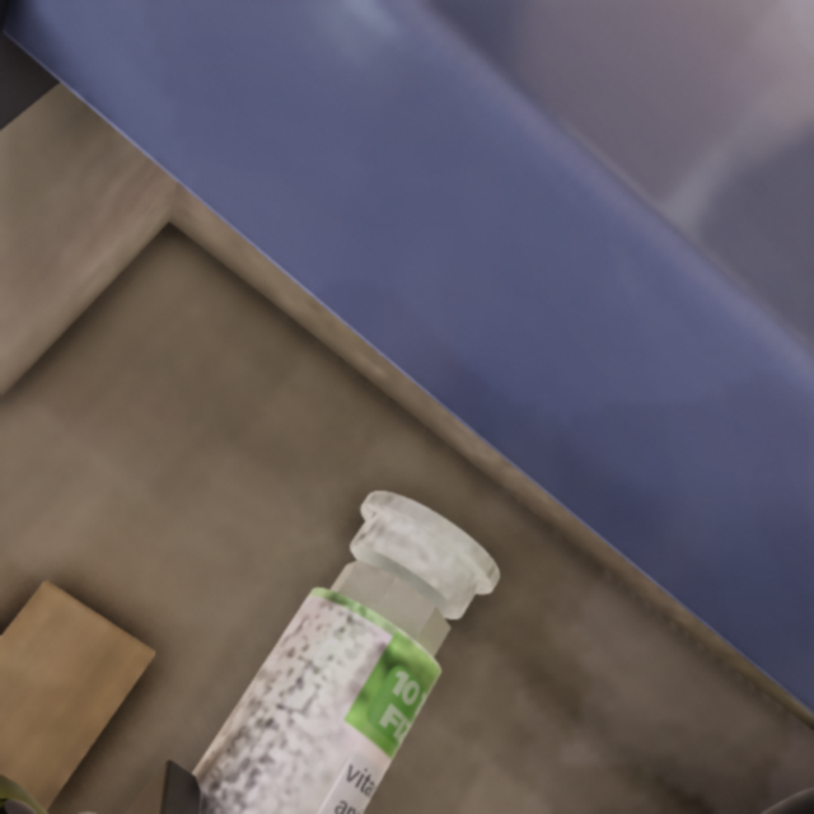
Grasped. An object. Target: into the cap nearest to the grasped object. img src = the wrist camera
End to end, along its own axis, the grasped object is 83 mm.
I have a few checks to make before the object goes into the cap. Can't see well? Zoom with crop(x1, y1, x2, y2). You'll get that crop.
crop(220, 374, 660, 814)
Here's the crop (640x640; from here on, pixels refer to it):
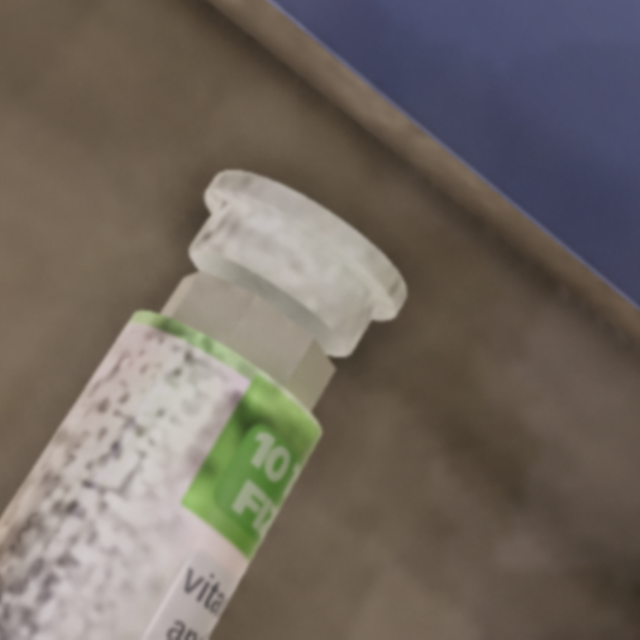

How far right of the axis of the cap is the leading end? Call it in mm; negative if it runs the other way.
0.3

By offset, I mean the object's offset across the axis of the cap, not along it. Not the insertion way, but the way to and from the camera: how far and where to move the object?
16.4 mm farther from the camera

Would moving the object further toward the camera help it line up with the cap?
No

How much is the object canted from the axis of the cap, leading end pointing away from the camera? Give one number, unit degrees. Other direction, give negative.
3

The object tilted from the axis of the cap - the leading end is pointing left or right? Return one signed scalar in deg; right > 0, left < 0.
-1
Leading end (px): [258, 322]
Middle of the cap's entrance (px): [268, 302]
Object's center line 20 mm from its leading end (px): [176, 454]
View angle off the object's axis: 77 deg
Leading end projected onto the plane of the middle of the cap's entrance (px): [282, 284]
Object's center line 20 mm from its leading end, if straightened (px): [175, 453]
